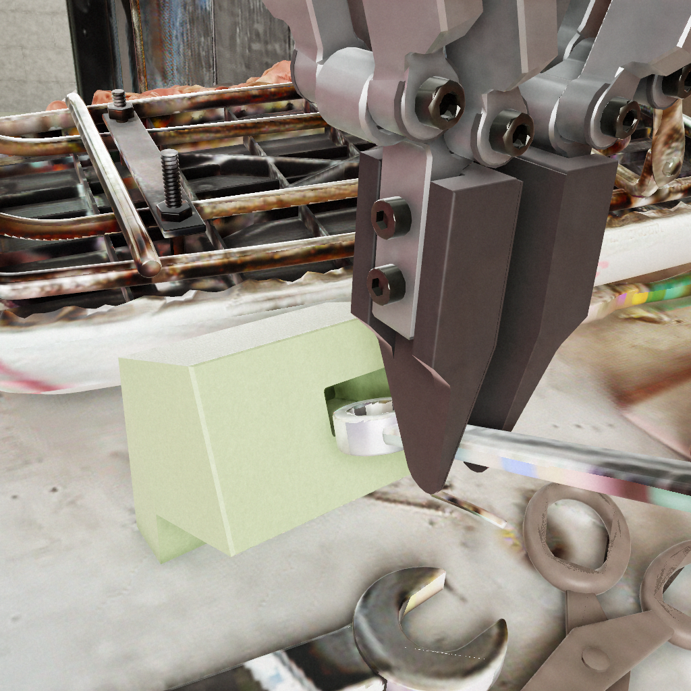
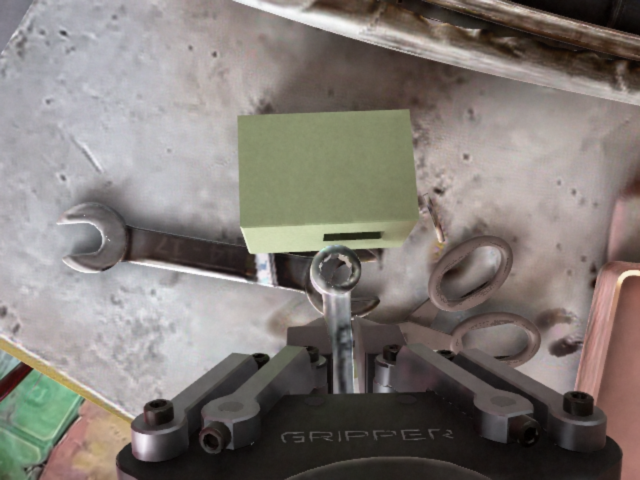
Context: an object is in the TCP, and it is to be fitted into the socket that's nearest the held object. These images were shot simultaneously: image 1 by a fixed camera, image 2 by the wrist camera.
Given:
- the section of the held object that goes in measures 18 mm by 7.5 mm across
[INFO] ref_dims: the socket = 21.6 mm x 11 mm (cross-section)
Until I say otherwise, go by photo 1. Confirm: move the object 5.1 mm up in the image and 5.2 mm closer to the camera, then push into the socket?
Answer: Not yet. That move goes the wrong way. Turn the object 3 degrees counterclockwise, as seen from its back end. Move the object 5.1 mm up in the image and 5.2 mm farther from the camera. Then slide it straight in.

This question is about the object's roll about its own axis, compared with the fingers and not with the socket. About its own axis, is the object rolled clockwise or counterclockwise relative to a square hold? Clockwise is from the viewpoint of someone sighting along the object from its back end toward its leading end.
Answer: Clockwise

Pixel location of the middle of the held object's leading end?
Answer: (352, 420)

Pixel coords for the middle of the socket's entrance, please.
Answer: (367, 398)

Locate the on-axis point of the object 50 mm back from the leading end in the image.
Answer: (538, 454)

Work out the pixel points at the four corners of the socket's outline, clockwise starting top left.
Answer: (323, 388), (399, 362), (407, 408), (332, 437)

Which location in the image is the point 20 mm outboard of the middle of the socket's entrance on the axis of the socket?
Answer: (427, 407)

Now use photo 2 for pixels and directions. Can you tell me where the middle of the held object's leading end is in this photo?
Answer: (334, 246)

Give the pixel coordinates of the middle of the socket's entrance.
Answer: (353, 236)

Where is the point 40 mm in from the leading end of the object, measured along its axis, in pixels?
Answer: (341, 358)

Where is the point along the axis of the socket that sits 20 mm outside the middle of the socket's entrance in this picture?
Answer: (357, 291)

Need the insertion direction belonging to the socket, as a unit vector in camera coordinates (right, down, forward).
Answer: [-0.05, -0.97, 0.24]

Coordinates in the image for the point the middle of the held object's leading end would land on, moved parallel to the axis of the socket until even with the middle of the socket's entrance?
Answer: (334, 238)

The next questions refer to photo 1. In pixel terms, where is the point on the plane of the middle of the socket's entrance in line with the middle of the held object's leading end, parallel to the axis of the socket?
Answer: (344, 418)
